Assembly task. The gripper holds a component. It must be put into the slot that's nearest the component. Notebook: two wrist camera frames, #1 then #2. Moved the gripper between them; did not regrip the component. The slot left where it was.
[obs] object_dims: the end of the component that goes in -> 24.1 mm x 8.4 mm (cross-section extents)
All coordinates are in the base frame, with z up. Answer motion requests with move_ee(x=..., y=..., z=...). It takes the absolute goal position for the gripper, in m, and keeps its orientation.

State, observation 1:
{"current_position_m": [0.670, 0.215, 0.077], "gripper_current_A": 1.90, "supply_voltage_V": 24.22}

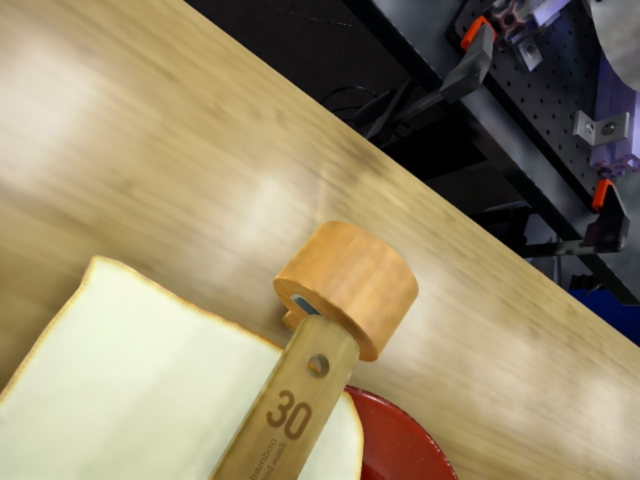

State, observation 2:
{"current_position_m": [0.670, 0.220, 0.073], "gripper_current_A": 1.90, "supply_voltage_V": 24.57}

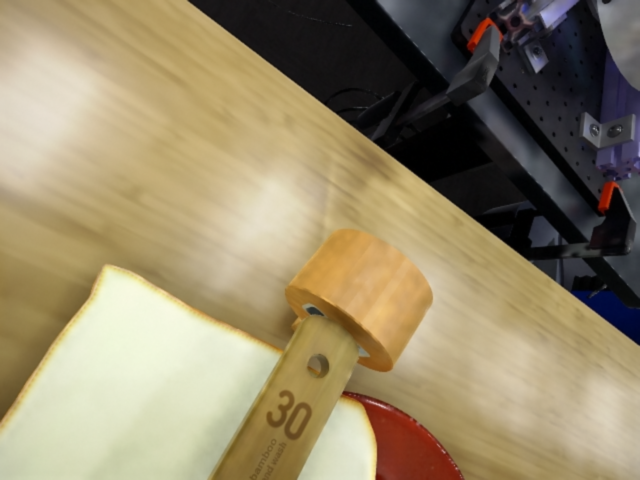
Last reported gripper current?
1.90 A

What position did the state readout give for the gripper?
[0.670, 0.220, 0.073]
